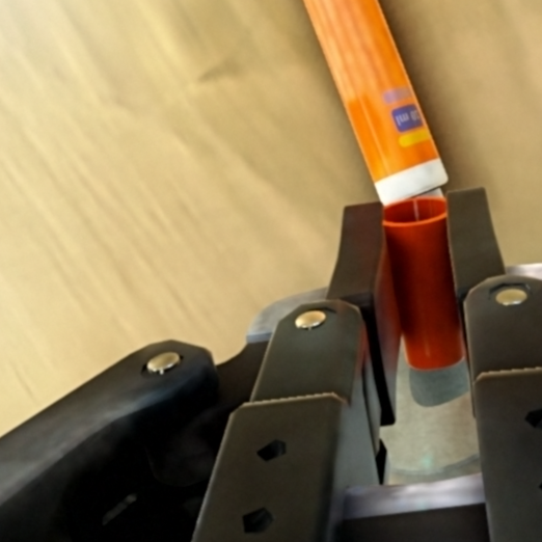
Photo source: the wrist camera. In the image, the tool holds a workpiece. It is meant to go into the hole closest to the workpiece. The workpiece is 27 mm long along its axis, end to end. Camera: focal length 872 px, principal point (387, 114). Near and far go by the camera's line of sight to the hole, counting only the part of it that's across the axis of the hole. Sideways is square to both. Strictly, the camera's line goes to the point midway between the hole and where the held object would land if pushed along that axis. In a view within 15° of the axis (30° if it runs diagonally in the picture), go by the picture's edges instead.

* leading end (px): (435, 356)
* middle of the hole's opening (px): (446, 368)
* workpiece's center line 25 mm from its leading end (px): (416, 223)
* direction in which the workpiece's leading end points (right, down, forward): [0.15, 0.97, 0.20]
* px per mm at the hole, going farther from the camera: 3.8
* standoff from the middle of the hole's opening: 0.53 cm
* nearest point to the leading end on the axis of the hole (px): (433, 350)
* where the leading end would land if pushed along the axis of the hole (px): (449, 374)

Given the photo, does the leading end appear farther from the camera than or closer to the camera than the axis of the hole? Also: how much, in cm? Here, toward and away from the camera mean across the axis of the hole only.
closer, 0.17 cm

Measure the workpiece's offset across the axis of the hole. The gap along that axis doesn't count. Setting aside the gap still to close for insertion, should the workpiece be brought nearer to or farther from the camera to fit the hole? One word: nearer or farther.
farther

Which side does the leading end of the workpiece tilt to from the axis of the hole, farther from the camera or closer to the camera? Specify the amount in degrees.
closer, 11°

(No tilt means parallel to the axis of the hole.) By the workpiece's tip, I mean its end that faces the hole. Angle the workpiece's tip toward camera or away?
away

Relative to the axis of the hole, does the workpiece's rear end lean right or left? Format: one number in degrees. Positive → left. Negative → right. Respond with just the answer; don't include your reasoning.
-25
